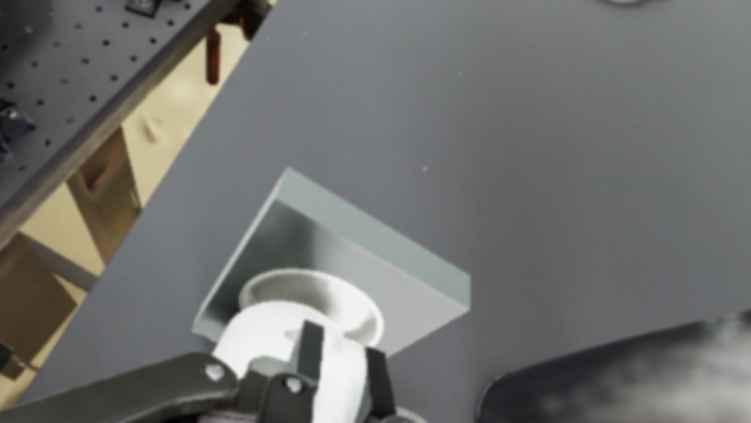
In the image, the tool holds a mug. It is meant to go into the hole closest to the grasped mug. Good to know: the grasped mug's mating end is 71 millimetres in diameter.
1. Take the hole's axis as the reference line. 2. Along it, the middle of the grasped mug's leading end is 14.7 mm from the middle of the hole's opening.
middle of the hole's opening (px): (309, 319)
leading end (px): (286, 350)
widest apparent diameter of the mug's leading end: 125 px
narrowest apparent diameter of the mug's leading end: 91 px
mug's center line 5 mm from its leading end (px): (284, 356)
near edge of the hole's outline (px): (321, 277)
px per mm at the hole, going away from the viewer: 1.0
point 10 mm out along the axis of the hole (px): (305, 334)
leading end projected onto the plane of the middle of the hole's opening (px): (292, 329)
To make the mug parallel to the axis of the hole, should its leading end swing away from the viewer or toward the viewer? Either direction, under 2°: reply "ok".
toward
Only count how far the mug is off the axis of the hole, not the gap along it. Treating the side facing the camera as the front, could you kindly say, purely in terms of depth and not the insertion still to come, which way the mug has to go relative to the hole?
Toward the front
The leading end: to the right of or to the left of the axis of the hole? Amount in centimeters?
left, 0.8 cm
